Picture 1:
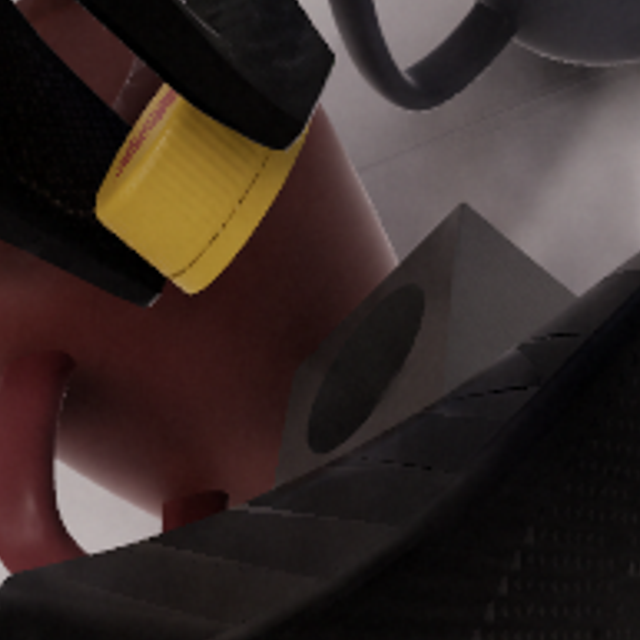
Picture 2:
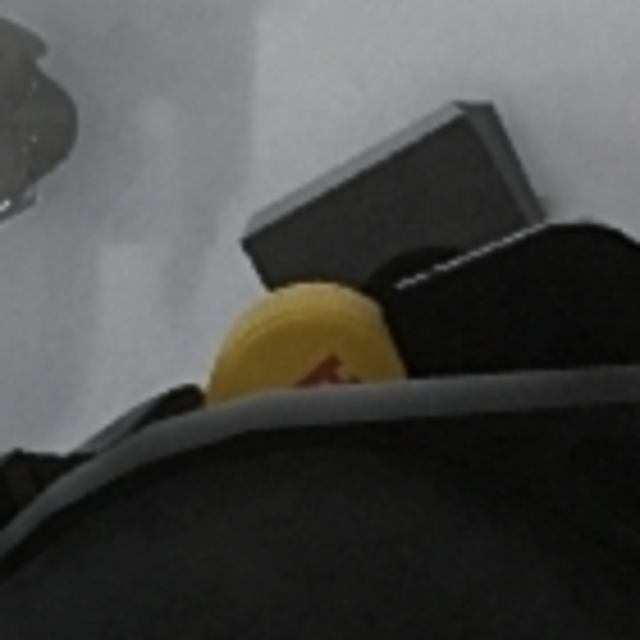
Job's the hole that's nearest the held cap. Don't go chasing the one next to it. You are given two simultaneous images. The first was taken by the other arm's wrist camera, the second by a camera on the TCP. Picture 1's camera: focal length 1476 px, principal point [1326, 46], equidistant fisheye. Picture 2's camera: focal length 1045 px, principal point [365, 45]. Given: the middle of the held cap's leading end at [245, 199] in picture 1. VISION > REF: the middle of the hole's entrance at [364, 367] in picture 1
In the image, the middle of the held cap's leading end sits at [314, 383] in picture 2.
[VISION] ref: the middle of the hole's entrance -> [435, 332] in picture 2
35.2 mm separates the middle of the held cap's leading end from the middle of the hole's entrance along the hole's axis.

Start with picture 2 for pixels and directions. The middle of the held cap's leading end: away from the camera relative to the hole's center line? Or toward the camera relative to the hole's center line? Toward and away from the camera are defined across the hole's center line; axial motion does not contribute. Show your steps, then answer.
Picture 2: leading end at [314, 383], hole at [435, 332]
Picture 1: leading end at [245, 199], hole at [364, 367]
Let g be the gap along the axis, d the offset away from picture 2's camera, and s the offset to the right in picture 2
s ≈ -21.4 mm
In picture 2 it looks 1.5 mm out along the axis: 0.29 g + 0.94 d + 0.17 s = 1.5
In picture 1 it looks 27.1 mm out along the axis: 0.95 g + 0.18 d + 0.25 s = 27.1
Solving: g = 35.2 mm, d = -5.4 mm
=> toward

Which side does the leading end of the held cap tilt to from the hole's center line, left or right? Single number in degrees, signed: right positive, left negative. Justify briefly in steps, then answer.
Leading end at [314, 383]
10 mm back along its center line: [313, 404]
If it were straight, that would be at [312, 407]
The difference has a component of 0.6 px right
At about 6.95 px/mm, that's 0.6 / 6.95 = 0.1 mm
Its tail end leans asin(0.1 / 10) = 1° that way, so its leading end points left
=> -1
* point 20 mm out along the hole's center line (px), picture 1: [268, 291]
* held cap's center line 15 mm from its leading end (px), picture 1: [164, 133]
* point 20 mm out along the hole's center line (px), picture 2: [446, 365]
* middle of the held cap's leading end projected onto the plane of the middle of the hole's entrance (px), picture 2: [318, 321]
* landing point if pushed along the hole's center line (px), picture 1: [427, 348]
